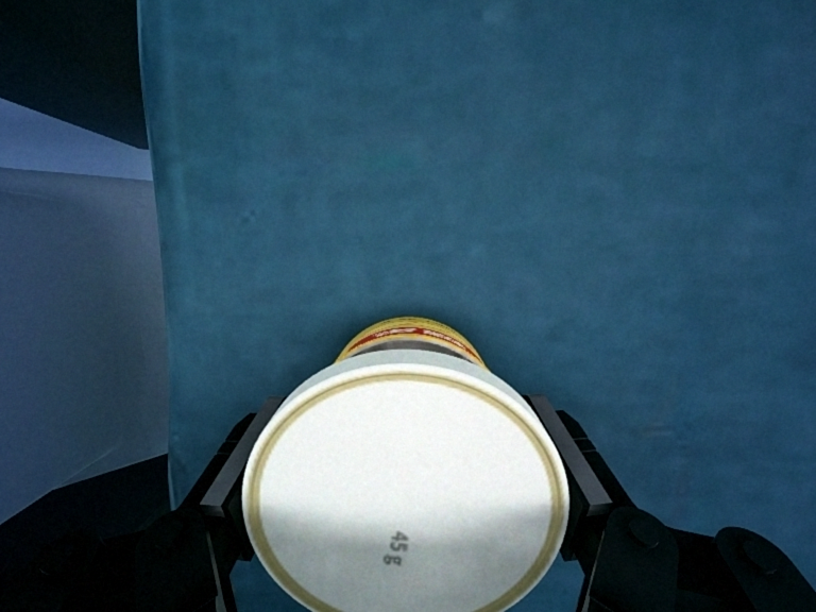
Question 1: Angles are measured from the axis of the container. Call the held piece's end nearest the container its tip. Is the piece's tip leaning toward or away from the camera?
It's leaning toward the camera.

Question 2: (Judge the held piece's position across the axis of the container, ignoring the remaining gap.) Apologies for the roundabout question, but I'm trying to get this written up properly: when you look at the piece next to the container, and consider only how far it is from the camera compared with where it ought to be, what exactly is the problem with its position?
It's too close to the camera

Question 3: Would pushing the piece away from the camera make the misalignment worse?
No

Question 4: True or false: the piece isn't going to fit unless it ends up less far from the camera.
False
